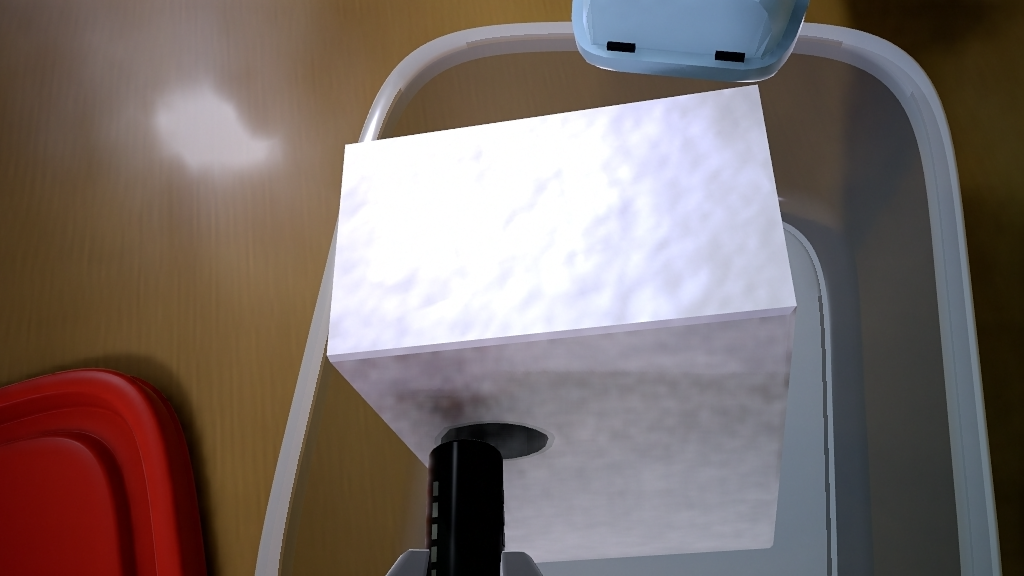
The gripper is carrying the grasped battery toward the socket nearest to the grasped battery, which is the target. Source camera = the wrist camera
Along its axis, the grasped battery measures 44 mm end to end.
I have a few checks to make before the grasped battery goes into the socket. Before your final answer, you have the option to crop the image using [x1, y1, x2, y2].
[350, 306, 620, 576]
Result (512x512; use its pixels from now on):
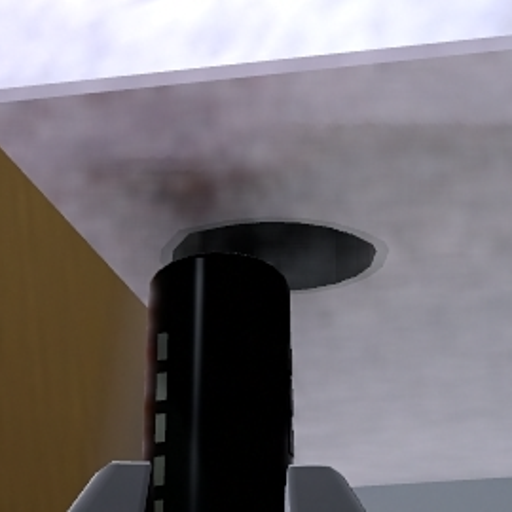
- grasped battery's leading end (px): (219, 269)
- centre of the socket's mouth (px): (271, 258)
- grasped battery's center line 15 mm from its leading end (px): (217, 463)
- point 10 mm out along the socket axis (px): (271, 391)
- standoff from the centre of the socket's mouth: 1.4 mm
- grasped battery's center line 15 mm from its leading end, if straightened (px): (216, 476)
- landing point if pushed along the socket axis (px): (219, 250)
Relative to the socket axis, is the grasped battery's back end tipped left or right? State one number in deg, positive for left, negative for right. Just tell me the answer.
0
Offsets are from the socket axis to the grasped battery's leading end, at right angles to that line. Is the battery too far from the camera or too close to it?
Too close to the camera, by 1.6 mm.
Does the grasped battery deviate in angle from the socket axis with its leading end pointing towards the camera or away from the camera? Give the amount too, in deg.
away, 10°
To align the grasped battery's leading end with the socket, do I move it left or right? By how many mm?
right, 3.8 mm
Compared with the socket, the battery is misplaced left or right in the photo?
Left
